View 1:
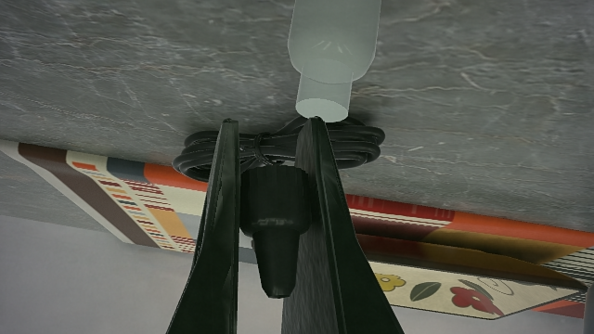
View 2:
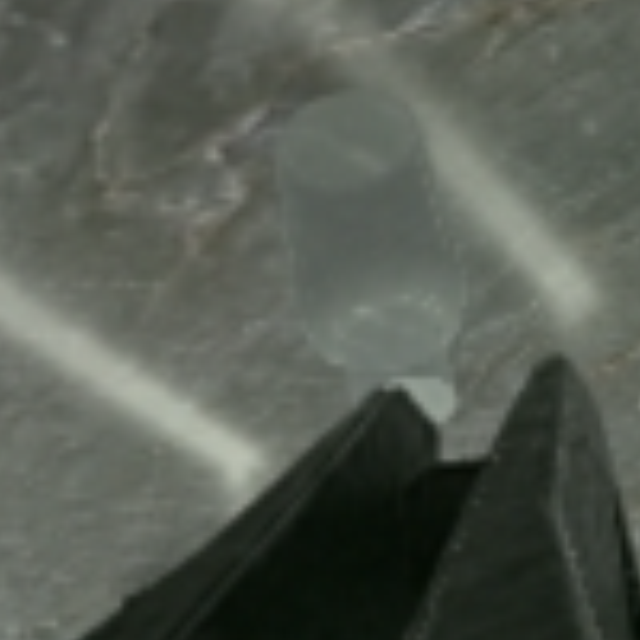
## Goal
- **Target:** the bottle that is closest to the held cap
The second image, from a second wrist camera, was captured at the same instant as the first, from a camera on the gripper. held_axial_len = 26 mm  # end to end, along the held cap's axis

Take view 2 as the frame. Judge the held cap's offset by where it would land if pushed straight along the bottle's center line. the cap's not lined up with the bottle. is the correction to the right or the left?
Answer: to the left

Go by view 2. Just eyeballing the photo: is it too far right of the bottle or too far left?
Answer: It's too far right.

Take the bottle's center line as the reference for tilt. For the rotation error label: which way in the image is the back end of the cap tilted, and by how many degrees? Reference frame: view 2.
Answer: Left, 9.9°

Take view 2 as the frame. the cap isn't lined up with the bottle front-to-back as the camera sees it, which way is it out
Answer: forward, toward the camera

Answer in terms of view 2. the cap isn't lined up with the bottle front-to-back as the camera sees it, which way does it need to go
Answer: back, away from the camera

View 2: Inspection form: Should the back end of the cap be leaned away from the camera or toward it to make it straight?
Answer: The back end should be leaned 7.3° toward the camera.

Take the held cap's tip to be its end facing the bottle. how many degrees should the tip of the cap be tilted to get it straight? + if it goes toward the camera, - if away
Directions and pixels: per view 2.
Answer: -7.3°

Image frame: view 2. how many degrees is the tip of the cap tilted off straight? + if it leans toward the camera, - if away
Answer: +7.3°
